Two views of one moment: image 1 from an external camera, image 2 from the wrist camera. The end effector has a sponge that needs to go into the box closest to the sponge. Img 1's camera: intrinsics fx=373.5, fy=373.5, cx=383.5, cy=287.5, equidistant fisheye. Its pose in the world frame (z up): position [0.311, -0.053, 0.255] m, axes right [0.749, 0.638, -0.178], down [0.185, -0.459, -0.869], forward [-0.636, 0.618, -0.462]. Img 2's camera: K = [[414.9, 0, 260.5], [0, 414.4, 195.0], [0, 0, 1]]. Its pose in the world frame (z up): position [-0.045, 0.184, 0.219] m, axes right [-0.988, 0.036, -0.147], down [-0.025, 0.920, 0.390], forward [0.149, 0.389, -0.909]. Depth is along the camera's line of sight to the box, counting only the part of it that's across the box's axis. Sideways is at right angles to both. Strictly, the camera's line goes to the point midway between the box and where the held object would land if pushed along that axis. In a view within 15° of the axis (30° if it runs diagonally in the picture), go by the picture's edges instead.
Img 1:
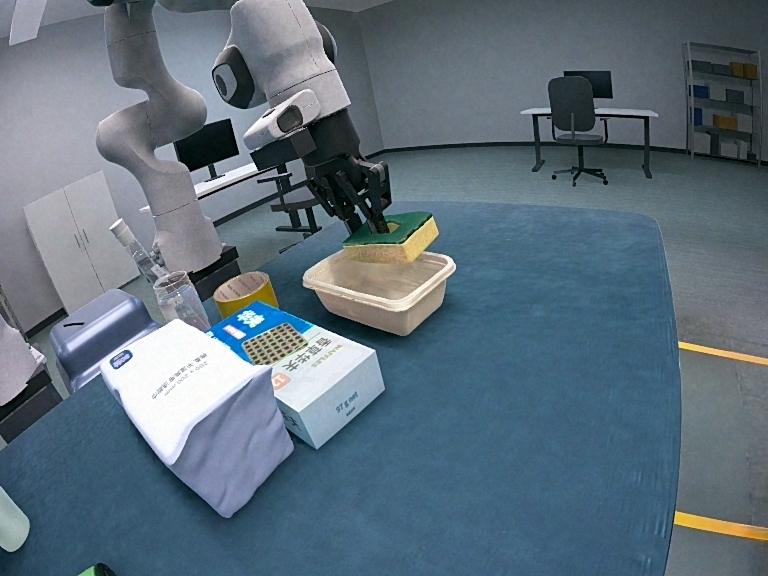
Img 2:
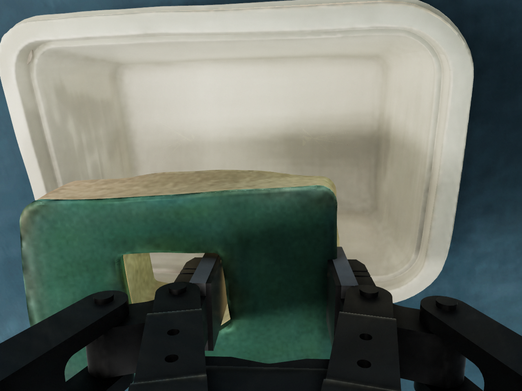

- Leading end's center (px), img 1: (391, 247)
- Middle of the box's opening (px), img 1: (374, 268)
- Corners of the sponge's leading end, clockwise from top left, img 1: (345, 261), (377, 232), (441, 232), (409, 266)
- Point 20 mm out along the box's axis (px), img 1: (371, 254)
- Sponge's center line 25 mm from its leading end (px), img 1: (384, 230)
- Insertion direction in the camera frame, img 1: [0.18, 0.87, 0.46]
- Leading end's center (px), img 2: (201, 258)
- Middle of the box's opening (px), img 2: (224, 174)
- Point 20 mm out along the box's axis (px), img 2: (211, 193)
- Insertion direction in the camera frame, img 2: [0.15, -0.39, 0.91]
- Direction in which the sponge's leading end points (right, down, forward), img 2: [0.05, -0.21, 0.98]
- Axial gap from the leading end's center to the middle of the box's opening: 17 mm
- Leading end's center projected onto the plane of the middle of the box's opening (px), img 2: (212, 238)
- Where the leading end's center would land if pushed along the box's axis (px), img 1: (393, 259)
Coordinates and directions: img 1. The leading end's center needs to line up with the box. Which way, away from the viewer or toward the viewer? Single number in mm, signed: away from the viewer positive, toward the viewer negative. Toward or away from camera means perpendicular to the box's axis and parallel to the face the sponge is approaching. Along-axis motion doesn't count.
-16
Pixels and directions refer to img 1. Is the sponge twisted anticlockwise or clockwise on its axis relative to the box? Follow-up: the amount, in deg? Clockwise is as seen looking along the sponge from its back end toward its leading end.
0 deg
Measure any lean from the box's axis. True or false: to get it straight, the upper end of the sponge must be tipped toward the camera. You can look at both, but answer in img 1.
False
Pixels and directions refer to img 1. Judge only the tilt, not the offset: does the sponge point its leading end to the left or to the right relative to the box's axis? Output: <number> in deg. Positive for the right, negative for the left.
+12
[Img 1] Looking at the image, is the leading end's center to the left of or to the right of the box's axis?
Right
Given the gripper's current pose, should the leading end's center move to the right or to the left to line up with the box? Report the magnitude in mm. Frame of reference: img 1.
Left, 27 mm
